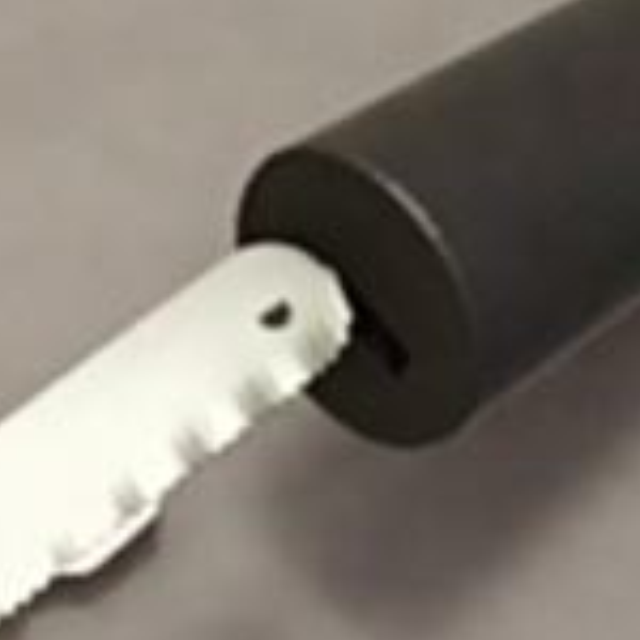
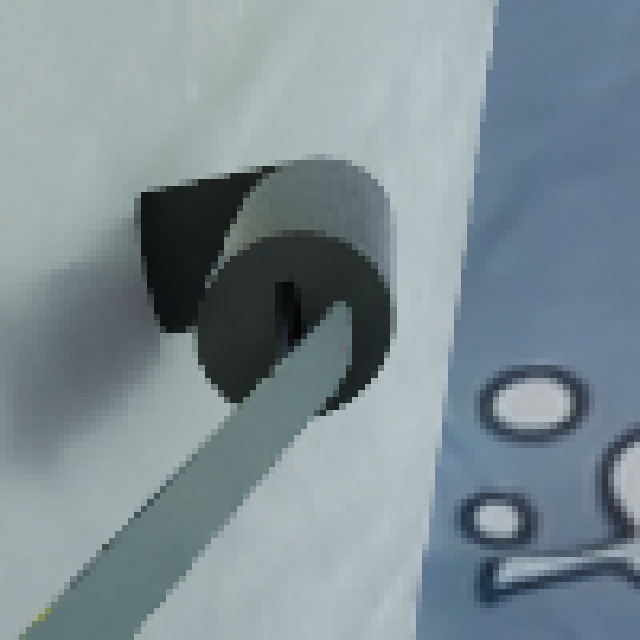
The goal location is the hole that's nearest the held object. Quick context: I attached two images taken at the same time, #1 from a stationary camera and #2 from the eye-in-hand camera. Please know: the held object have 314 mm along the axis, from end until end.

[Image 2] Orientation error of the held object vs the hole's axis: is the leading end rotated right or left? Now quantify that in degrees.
Right, 14.1 deg

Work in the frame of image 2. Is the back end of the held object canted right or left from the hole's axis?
Left

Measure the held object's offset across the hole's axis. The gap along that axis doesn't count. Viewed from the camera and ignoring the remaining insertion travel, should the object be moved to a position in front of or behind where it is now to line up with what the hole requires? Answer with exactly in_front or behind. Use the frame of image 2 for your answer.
behind

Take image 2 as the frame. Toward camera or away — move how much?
2 mm away from the camera.

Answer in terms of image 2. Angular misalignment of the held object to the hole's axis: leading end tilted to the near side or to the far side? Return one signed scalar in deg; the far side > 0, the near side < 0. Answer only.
-3.6
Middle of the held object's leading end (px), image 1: [331, 272]
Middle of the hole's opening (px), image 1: [349, 303]
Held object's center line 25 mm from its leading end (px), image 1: [79, 462]
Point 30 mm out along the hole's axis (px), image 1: [70, 476]
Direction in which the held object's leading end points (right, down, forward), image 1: [0.75, -0.58, 0.33]
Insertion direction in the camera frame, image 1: [0.70, -0.46, 0.55]
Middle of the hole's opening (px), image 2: [292, 331]
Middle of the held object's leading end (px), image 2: [349, 332]
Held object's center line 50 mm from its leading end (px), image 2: [222, 477]
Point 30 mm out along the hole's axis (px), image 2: [277, 400]
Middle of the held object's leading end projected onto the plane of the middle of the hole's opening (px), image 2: [350, 321]
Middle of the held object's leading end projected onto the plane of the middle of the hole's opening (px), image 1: [378, 244]

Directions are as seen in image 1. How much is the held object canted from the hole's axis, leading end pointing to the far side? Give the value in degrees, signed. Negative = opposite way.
-13.6

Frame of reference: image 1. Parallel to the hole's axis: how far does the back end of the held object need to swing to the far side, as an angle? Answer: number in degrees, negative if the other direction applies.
-13.6
